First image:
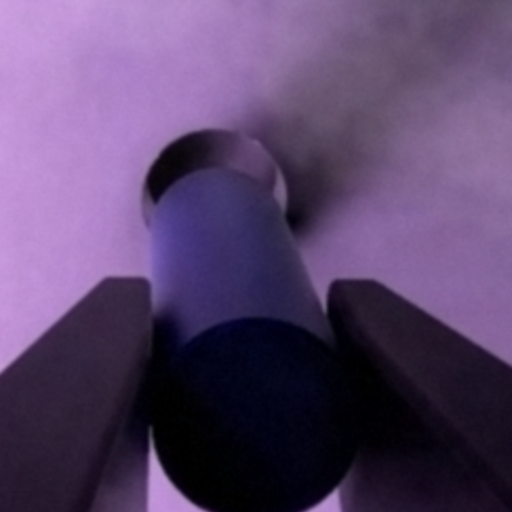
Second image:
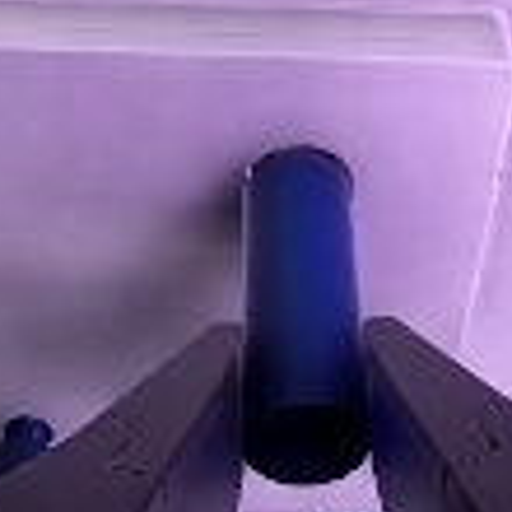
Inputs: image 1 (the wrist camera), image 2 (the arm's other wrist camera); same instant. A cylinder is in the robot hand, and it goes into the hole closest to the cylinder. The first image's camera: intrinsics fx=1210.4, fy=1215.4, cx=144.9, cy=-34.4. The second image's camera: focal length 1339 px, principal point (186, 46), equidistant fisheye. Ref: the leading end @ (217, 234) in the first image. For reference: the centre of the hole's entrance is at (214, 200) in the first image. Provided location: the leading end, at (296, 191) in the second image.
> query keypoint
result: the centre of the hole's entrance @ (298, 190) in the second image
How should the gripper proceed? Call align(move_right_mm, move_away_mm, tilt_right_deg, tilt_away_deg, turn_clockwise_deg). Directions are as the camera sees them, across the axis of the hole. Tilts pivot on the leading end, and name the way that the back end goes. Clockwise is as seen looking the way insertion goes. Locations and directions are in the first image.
align(0.1, -3.0, -1, 0, 0)
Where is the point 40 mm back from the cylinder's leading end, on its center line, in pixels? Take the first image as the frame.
(245, 371)
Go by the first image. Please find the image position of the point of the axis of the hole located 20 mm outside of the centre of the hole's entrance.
(221, 250)
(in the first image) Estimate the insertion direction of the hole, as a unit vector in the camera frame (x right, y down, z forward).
[0.02, -0.06, 1.00]
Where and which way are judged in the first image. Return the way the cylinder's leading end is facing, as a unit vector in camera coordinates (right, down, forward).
[0.00, -0.06, 1.00]
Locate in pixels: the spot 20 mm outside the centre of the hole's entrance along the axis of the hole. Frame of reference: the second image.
(305, 281)
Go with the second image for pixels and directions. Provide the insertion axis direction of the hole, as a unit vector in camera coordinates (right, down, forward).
[0.02, -0.55, 0.84]
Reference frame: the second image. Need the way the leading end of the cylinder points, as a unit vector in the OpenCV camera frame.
[0.03, -0.55, 0.83]
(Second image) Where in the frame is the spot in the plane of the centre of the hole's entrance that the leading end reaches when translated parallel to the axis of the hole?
(295, 175)
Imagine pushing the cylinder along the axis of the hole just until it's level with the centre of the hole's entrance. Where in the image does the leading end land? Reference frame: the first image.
(216, 225)
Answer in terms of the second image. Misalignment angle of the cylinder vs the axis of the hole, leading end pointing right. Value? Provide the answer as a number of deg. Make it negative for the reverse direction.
1.2
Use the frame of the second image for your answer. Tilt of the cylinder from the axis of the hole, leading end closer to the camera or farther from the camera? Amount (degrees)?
Closer, 0.3 deg
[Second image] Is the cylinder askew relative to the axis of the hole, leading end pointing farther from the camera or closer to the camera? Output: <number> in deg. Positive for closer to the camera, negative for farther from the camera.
0.3
